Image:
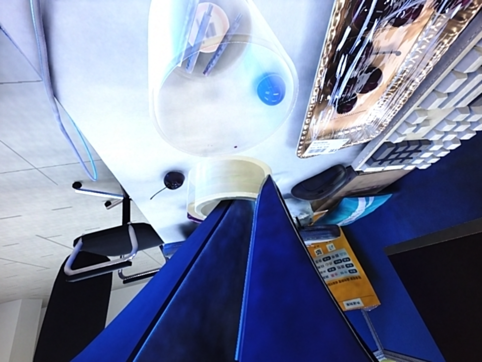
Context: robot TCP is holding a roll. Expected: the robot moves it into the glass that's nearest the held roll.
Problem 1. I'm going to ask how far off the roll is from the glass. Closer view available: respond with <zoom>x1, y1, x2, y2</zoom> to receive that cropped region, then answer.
<zoom>70, 0, 340, 270</zoom>
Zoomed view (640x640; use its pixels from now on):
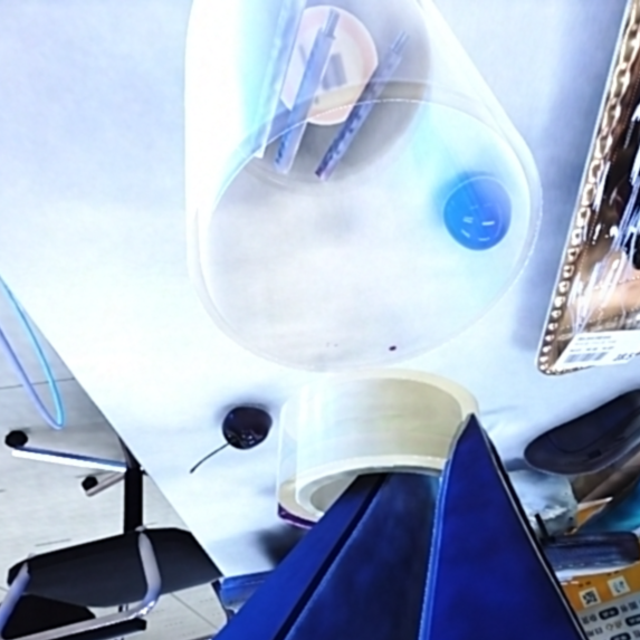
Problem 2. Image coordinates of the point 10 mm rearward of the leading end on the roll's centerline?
[383, 464]
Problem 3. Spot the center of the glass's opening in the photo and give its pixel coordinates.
[376, 271]
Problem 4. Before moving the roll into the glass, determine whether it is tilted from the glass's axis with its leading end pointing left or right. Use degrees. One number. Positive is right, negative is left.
11
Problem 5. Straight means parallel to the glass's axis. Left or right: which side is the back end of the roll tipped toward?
Left
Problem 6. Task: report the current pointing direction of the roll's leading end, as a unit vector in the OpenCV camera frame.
[-0.06, -0.90, 0.44]
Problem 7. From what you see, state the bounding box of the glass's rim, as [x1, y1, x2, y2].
[204, 101, 531, 368]
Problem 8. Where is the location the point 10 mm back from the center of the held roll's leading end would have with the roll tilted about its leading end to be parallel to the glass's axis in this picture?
[392, 462]
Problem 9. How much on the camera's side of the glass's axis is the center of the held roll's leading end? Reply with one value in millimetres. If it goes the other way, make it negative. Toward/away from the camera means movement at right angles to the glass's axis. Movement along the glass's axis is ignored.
-6.9
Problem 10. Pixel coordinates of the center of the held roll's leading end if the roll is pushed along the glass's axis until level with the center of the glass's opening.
[349, 300]
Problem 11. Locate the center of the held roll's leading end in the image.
[381, 420]
